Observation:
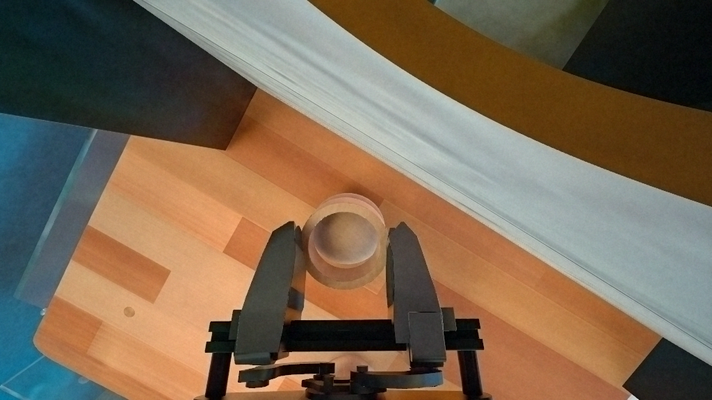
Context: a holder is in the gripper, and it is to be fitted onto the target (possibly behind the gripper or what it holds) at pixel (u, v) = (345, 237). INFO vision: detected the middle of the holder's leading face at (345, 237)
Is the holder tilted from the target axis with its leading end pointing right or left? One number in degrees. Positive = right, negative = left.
0
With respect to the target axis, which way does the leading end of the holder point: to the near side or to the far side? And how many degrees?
0°
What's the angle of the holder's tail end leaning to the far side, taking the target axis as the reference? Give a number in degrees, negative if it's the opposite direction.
0
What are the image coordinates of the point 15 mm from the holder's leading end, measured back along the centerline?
(344, 247)
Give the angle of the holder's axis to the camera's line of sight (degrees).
16°
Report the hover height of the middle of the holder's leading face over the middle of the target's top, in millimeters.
1.1 mm
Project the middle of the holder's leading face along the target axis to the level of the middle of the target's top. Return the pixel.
(345, 237)
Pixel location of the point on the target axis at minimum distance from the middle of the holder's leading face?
(345, 238)
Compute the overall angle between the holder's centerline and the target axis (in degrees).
0°
